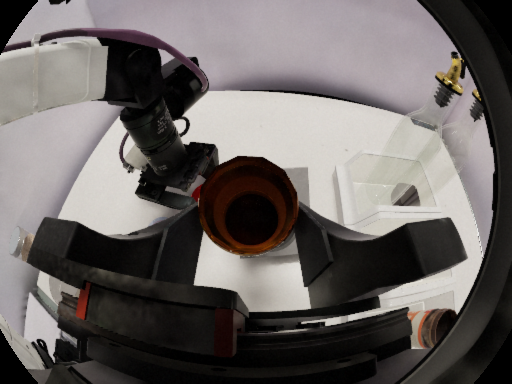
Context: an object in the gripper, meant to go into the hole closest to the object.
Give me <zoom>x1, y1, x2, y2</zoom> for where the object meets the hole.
<zoom>110, 120, 340, 350</zoom>
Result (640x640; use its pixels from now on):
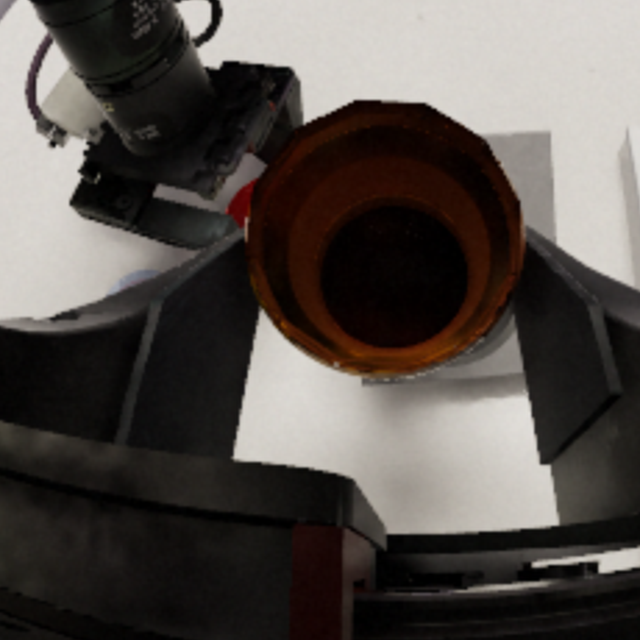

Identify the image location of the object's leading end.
(394, 279)

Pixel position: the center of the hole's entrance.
(449, 291)

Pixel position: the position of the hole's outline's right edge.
(518, 290)

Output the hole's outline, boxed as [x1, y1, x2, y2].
[379, 221, 518, 357]

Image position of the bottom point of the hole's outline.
(448, 357)

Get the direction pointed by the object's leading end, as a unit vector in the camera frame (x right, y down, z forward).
[0.00, 0.21, 0.98]

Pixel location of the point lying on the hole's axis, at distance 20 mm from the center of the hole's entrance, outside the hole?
(453, 300)

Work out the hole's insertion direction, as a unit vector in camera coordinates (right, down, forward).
[0.00, -0.05, 1.00]

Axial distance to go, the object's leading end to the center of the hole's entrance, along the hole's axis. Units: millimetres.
Can't tell exactly when looking along the axis: roughly 14 to 42 mm. A side view would settle it.

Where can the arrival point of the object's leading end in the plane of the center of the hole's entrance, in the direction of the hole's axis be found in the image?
(395, 271)

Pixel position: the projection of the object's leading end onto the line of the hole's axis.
(453, 300)

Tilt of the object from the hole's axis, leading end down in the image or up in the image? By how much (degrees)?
down, 15°

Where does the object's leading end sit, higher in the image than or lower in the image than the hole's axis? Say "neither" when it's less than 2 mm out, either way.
higher

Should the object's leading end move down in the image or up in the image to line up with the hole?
down
